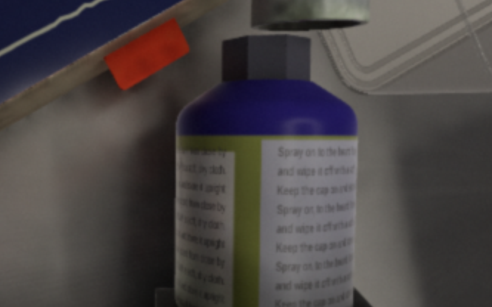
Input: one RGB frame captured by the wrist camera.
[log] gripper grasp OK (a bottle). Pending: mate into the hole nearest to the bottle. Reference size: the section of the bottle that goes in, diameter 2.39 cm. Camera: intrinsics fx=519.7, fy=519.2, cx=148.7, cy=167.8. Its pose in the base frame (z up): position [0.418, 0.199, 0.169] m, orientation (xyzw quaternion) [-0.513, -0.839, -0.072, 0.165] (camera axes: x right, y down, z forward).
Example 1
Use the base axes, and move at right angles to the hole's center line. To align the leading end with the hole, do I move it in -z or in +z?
+z

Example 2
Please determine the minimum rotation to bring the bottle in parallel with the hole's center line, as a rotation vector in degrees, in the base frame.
[-2, 5, 3]

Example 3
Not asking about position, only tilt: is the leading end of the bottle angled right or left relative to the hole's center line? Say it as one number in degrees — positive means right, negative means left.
0

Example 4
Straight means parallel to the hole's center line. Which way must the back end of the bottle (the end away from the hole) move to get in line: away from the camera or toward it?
Away from the camera

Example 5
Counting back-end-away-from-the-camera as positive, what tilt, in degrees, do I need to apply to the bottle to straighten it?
6 degrees

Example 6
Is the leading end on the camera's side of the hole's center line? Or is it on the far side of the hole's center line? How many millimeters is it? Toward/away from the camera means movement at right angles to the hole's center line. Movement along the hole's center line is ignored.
Can't tell exactly from this view: probably between 10.0 mm to the camera's side and 6.0 mm to the far side. I'd look again from closer, or from another side.

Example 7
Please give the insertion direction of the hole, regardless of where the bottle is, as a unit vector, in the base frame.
[-0.83, -0.52, 0.19]

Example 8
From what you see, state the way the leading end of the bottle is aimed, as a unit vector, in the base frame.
[-0.87, -0.48, 0.11]

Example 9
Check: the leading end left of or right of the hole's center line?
left

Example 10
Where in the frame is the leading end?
x=265, y=42

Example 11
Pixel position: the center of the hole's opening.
x=308, y=25

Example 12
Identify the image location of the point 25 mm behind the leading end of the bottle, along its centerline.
x=263, y=130

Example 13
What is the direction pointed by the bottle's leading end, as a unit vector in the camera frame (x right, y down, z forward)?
[0.00, -1.00, -0.06]

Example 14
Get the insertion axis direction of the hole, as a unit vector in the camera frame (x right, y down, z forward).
[-0.02, -0.99, -0.17]

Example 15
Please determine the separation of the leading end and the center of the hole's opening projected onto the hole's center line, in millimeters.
4.0

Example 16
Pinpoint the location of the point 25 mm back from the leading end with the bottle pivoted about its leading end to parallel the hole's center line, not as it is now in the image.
x=263, y=130

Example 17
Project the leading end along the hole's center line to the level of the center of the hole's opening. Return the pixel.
x=265, y=28

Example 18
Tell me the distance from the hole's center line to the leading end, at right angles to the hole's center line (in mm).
11.7

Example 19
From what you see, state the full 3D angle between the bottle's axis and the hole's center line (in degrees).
6
